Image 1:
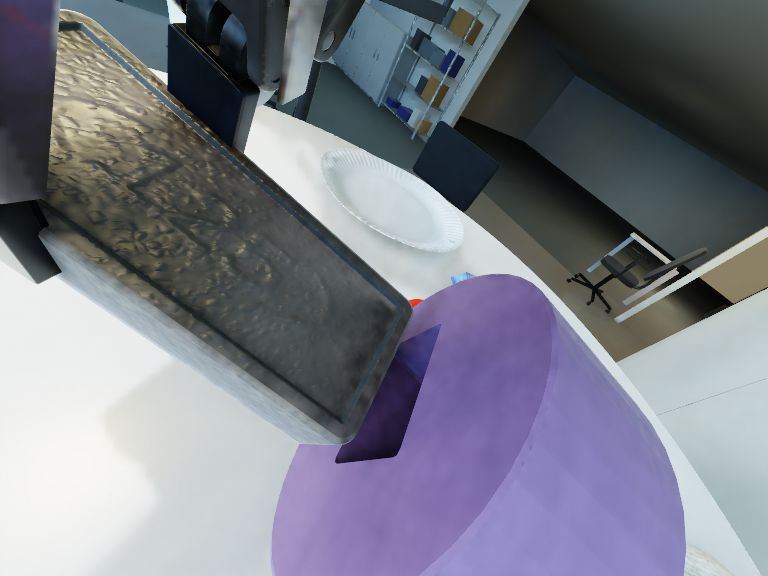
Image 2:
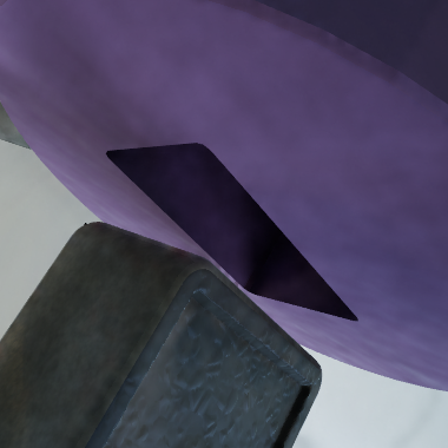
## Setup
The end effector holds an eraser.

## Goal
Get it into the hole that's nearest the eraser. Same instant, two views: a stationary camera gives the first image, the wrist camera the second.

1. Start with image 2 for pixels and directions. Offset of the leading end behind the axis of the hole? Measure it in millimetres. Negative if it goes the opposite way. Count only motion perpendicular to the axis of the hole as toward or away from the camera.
2.5
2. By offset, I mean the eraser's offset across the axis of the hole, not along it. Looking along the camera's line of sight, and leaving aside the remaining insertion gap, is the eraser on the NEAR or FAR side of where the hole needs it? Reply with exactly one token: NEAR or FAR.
FAR
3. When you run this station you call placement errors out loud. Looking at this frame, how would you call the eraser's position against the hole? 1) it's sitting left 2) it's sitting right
2
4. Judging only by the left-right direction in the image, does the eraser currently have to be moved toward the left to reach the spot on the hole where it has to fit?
Yes
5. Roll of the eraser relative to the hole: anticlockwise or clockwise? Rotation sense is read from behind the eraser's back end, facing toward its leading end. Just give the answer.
Clockwise
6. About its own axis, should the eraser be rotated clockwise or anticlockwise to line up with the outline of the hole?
Anticlockwise
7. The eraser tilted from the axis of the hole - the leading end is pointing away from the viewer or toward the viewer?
Toward
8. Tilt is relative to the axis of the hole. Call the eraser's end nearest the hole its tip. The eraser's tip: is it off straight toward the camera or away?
Toward, by 4°.
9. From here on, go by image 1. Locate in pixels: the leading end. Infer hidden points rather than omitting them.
[366, 375]
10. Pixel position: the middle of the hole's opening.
[392, 386]
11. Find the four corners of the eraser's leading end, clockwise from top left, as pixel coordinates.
[373, 334], [417, 310], [353, 447], [310, 445]
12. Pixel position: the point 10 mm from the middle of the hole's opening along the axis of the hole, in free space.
[372, 367]
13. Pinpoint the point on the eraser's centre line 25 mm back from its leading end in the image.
[306, 328]
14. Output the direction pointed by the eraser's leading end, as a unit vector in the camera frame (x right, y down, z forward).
[0.74, 0.65, 0.19]
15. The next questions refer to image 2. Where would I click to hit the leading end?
[214, 293]
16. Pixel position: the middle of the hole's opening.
[231, 237]
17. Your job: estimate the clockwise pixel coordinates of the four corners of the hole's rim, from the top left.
[101, 151], [203, 142], [362, 323], [248, 292]
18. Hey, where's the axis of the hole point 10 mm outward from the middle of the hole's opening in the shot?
[205, 280]
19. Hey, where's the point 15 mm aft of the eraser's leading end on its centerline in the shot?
[174, 365]
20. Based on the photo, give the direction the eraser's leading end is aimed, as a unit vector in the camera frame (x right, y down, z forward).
[0.51, -0.82, 0.26]
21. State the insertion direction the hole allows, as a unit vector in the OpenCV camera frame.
[0.52, -0.79, 0.32]
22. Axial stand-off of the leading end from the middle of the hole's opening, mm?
10.6 mm
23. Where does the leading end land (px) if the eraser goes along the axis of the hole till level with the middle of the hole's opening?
[241, 248]
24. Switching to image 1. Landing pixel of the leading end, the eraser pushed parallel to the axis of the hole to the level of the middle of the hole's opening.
[388, 395]
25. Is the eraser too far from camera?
No
